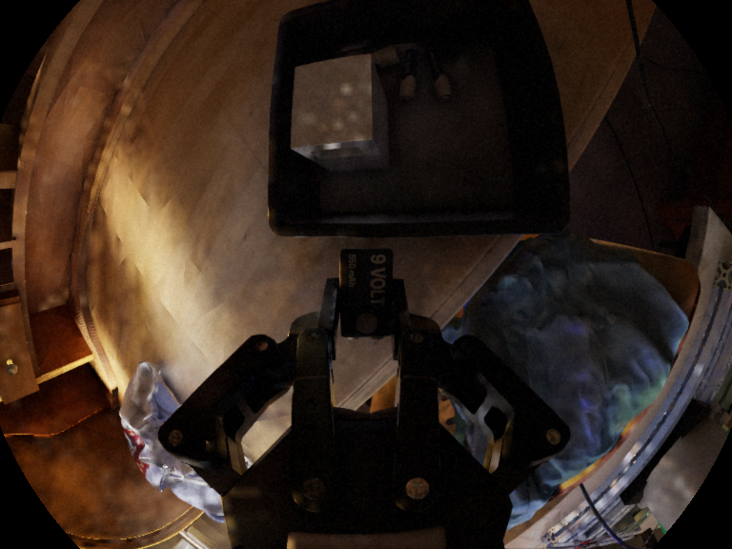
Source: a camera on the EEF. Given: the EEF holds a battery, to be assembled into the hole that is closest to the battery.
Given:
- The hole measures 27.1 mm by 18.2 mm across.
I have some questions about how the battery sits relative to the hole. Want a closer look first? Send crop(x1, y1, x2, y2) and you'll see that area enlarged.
crop(200, 80, 480, 360)
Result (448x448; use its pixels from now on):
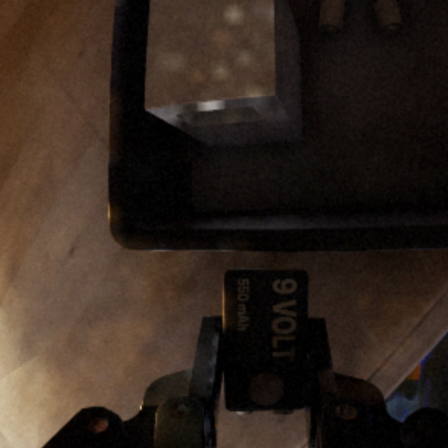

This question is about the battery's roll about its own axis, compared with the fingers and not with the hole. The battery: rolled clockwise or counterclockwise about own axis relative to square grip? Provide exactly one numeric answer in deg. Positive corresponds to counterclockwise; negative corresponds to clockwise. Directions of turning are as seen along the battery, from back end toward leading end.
-6

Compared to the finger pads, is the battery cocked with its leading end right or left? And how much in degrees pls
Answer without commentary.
0 degrees

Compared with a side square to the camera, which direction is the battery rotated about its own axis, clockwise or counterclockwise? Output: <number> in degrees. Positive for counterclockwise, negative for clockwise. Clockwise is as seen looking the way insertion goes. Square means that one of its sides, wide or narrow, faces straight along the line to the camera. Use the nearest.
-6

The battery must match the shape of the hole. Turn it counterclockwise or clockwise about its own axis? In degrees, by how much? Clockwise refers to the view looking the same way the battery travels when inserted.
Counterclockwise, 18 degrees

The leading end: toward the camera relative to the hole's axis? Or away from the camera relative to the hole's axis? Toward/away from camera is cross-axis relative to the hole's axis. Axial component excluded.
Toward

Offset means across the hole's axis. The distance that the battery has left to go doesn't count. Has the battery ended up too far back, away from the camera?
No

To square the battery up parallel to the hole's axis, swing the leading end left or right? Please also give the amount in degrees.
Left, 1 degree
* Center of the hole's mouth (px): (220, 117)
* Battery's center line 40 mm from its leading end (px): (263, 389)
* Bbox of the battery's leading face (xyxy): [223, 267, 309, 270]
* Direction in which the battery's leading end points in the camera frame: [0.01, -0.99, -0.15]
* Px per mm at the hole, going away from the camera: 0.8
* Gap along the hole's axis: 52.5 mm
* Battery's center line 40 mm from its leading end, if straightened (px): (266, 388)
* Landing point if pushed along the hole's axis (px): (262, 107)
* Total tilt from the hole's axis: 1 degree
